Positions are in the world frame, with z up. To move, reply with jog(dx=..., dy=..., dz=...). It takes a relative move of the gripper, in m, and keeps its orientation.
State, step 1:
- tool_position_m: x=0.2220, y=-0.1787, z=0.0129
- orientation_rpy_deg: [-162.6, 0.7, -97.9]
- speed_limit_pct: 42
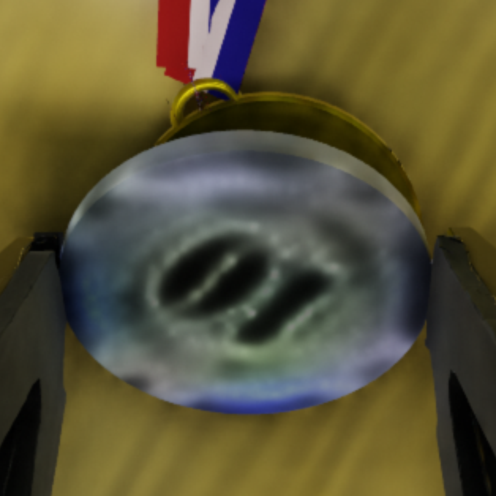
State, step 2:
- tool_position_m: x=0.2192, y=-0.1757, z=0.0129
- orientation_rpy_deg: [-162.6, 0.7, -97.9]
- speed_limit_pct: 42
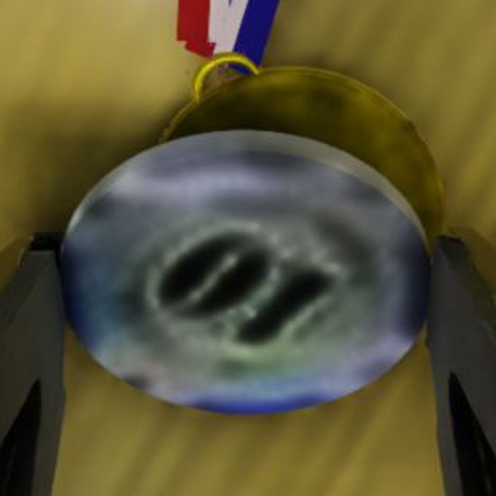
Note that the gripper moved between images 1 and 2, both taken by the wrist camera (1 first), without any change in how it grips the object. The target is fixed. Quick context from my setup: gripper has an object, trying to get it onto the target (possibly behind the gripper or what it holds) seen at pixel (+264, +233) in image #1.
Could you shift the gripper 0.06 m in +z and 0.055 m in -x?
jog(dx=-0.0550, dy=0.0000, dz=0.0600)
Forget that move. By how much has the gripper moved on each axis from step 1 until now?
x=-0.0028, y=0.0030, z=0.0000
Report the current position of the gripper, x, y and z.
x=0.2192, y=-0.1757, z=0.0129
